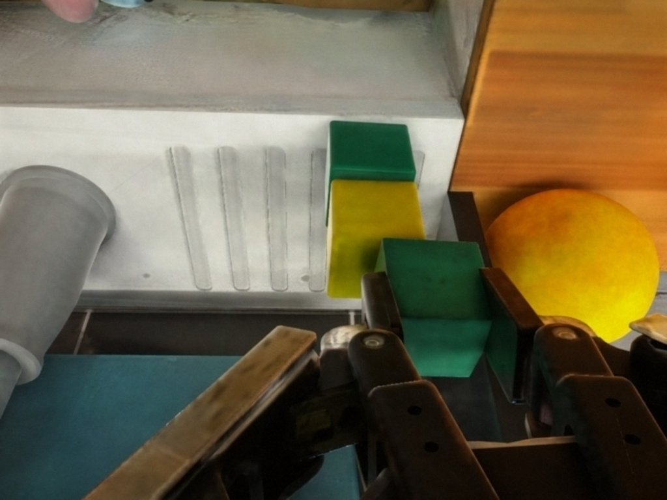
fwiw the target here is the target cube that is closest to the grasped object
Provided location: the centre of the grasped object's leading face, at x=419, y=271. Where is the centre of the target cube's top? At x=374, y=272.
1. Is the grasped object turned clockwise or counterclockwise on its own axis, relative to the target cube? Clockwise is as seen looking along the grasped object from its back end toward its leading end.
Clockwise
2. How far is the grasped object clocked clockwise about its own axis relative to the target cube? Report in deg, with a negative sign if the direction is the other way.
3.3
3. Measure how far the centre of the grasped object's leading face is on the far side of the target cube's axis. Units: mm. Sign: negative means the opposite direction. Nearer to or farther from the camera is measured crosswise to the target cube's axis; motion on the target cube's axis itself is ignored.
-1.1
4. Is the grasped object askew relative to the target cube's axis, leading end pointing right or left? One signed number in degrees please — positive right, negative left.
-1.1
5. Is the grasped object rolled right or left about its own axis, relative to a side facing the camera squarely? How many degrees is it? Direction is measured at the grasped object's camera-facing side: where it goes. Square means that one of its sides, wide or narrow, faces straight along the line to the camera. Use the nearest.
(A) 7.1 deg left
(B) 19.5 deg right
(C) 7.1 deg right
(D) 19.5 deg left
B
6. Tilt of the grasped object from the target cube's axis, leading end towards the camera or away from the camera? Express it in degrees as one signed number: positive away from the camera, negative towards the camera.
-0.2
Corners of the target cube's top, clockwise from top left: x=332, y=239, x=426, y=242, x=411, y=301, x=327, y=300
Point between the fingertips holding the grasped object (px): x=432, y=295
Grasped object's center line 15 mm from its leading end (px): x=426, y=309
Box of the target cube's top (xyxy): [327, 239, 426, 301]
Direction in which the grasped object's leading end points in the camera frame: [-0.04, -0.73, 0.68]
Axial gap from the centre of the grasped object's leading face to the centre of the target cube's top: 2.6 mm
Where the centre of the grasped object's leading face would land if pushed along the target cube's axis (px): x=418, y=264
